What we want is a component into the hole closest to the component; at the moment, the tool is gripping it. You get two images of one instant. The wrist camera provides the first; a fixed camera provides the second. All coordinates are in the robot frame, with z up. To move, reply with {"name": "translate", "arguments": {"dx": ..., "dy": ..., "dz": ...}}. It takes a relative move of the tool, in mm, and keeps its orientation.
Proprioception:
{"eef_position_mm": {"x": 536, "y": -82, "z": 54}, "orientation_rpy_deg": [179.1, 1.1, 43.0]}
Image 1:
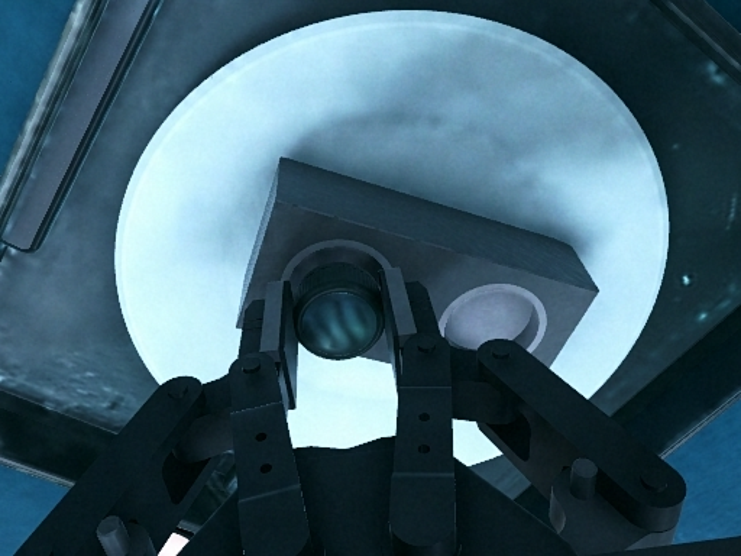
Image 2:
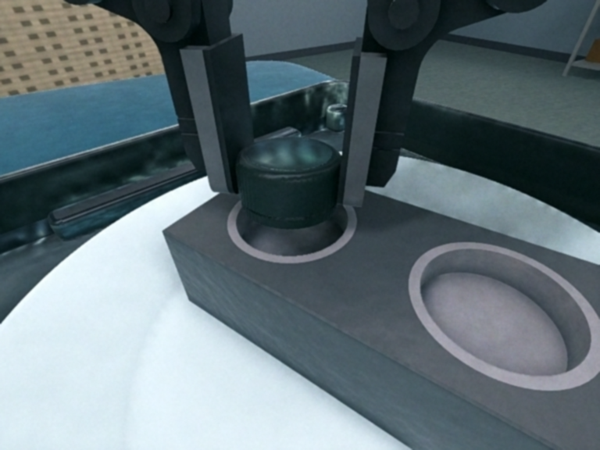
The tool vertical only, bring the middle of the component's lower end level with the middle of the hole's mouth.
{"name": "translate", "arguments": {"dx": 0, "dy": 0, "dz": -5}}
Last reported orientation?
[179.1, 1.1, 43.0]
